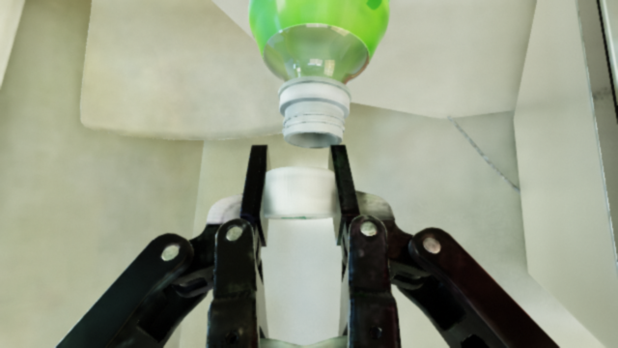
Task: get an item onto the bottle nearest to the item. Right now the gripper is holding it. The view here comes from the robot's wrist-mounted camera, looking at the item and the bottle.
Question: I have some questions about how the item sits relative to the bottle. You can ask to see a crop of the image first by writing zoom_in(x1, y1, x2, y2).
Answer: zoom_in(220, 60, 390, 230)
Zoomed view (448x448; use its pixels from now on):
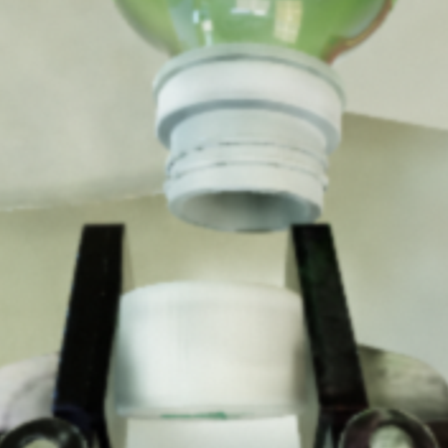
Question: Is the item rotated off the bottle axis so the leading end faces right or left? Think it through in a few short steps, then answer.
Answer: Leading end at x=210, y=302
10 mm back along its center line: x=211, y=366
If it were straight, that would be at x=206, y=367
The difference has a component of 4.4 px right
At about 6.58 px/mm, that's 4.4 / 6.58 = 0.7 mm
Its tail end leans asin(0.7 / 10) = 4° that way, so its leading end points left
Answer: left
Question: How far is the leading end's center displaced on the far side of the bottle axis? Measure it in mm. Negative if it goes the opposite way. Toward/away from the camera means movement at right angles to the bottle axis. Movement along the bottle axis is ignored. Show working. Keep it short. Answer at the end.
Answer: Leading end at x=210, y=302, bottle at x=244, y=212
Gap along the axis ≈ 15.9 mm
Pushed straight on, it lands at x=215, y=204
Its miss has a component of 7.2 px closer to the camera
Scale that way ≈ 1.92 px/mm
Offset = 7.2 / 1.92 = 3.8 mm
Answer: -3.8
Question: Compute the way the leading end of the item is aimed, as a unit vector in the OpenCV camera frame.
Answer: [-0.02, -0.97, 0.23]
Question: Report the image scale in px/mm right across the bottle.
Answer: 6.1
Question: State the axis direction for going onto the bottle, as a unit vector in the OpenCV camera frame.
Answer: [0.05, -0.98, 0.19]
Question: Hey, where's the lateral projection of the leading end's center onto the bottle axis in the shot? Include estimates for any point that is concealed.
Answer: x=240, y=308
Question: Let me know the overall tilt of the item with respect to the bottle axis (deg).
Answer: 5
